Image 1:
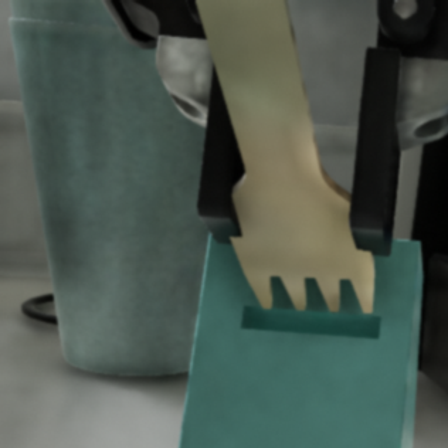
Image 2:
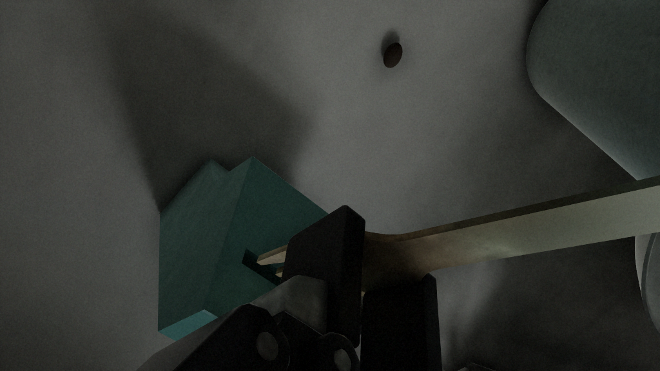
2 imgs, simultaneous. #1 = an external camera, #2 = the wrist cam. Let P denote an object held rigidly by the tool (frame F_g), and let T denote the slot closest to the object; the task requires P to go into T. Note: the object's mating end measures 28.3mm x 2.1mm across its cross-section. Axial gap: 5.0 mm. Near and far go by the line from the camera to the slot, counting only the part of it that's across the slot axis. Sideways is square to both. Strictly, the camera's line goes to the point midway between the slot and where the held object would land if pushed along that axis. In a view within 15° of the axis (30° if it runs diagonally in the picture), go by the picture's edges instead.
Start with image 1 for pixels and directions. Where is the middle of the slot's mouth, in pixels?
(311, 322)

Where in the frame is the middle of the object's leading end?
(318, 307)

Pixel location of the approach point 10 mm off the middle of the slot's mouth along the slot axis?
(306, 307)

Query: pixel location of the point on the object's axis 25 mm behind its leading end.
(302, 245)

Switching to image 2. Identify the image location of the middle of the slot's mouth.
(282, 280)

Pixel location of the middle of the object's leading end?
(287, 278)

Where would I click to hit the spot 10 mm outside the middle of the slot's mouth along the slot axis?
(304, 270)

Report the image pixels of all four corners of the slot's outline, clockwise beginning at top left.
(245, 248), (319, 296), (317, 311), (241, 263)

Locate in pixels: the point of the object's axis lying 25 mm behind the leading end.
(345, 267)

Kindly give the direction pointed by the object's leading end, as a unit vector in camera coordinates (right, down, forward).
[-0.69, 0.23, 0.69]

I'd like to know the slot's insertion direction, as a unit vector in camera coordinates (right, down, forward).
[-0.70, 0.40, 0.59]

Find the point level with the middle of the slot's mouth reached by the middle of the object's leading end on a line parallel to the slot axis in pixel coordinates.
(276, 283)

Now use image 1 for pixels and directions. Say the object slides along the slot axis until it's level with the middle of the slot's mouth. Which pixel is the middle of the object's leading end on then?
(320, 314)

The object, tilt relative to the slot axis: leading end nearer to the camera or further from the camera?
Nearer

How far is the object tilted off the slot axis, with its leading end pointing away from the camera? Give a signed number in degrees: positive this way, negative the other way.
-11

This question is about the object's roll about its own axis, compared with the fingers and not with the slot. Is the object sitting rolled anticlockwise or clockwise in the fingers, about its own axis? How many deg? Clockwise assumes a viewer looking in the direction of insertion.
Anticlockwise, 1°

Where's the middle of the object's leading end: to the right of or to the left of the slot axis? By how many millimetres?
Right, 2.6 mm

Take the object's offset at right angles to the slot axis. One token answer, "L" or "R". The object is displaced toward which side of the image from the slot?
R

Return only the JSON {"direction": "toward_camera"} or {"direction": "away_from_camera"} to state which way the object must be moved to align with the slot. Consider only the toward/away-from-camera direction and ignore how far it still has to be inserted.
{"direction": "toward_camera"}

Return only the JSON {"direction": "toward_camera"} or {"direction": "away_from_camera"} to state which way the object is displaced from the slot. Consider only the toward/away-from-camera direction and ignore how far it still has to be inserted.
{"direction": "away_from_camera"}

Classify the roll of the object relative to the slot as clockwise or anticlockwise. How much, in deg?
Anticlockwise, 1°
